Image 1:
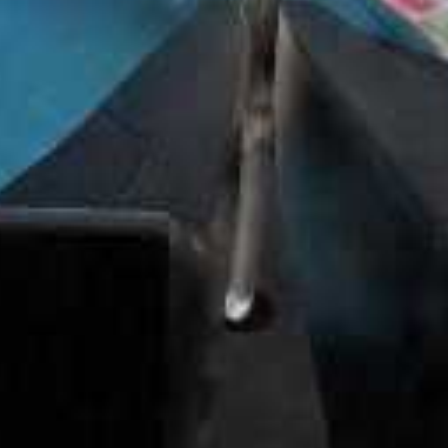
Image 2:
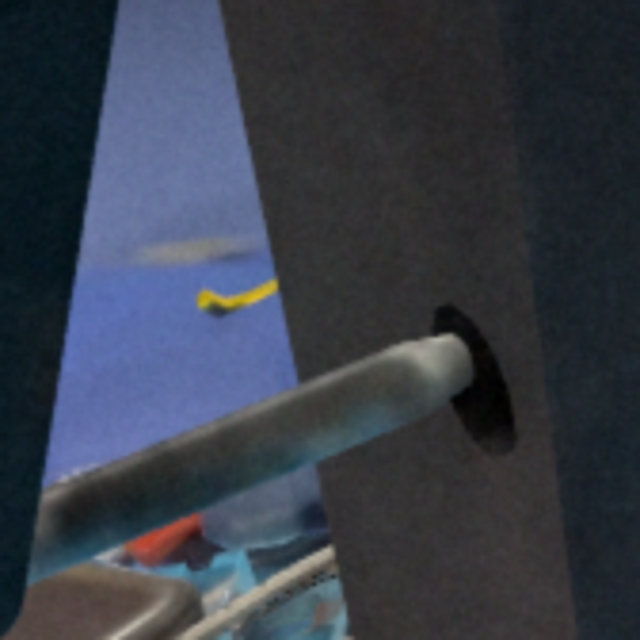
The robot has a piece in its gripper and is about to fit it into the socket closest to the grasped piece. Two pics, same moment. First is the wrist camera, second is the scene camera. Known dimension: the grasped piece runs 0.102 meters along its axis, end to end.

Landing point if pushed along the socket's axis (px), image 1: (232, 315)
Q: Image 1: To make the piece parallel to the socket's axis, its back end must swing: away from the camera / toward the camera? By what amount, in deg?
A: Away, 6°
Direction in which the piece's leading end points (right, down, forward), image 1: [-0.01, 0.89, 0.45]
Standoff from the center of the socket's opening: 1.0 mm
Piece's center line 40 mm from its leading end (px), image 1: (259, 45)
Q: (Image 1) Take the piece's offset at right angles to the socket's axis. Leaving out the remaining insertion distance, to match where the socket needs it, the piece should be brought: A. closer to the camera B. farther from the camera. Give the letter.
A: B
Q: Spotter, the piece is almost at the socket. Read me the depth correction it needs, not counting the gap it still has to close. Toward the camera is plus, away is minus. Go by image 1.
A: -2.3 mm
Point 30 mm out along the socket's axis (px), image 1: (306, 118)
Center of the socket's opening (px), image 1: (237, 306)
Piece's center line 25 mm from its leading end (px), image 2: (119, 514)
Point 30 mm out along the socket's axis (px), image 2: (37, 572)
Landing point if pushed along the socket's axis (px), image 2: (470, 353)
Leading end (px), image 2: (457, 359)
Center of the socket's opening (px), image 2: (473, 383)
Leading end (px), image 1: (234, 310)
